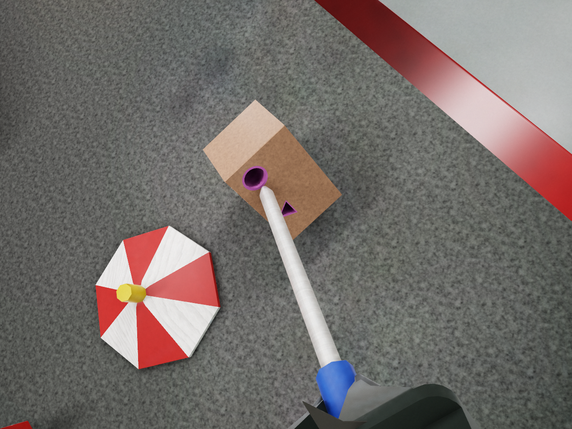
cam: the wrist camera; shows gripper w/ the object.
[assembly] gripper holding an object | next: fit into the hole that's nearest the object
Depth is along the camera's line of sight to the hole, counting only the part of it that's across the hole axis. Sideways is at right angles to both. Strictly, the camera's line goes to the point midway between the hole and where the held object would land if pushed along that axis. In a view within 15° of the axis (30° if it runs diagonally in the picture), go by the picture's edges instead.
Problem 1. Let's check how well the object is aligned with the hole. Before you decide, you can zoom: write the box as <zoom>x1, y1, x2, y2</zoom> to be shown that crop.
<zoom>210, 130, 310, 230</zoom>
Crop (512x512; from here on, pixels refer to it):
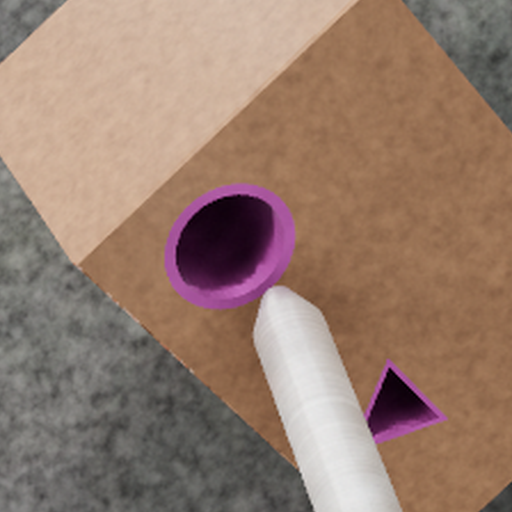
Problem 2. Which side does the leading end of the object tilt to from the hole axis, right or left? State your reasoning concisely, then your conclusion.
Leading end at (276, 298)
30 mm back along its center line: (334, 449)
If it were straight, that would be at (374, 419)
The difference has a component of 49.7 px left
At about 8.83 px/mm, that's 49.7 / 8.83 = 5.6 mm
Its rear end leans asin(5.6 / 30) = 11° that way, so its leading end points right
=> Right
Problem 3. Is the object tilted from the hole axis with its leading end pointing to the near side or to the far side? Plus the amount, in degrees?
0°
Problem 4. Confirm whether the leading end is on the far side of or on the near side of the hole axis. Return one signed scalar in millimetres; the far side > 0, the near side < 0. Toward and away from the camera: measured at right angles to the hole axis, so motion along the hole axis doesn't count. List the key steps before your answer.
Leading end at (276, 298), hole at (230, 247)
Gap along the axis ≈ 2.1 mm
Pushed straight in, it lands at (270, 290)
Its miss has a component of 58.5 px to the far side
Scale that way ≈ 6.72 px/mm
Offset = 58.5 / 6.72 = 8.7 mm
=> 8.7
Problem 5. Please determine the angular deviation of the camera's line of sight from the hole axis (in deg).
34°
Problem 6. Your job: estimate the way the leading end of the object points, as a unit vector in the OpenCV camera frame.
[-0.25, -0.61, 0.75]
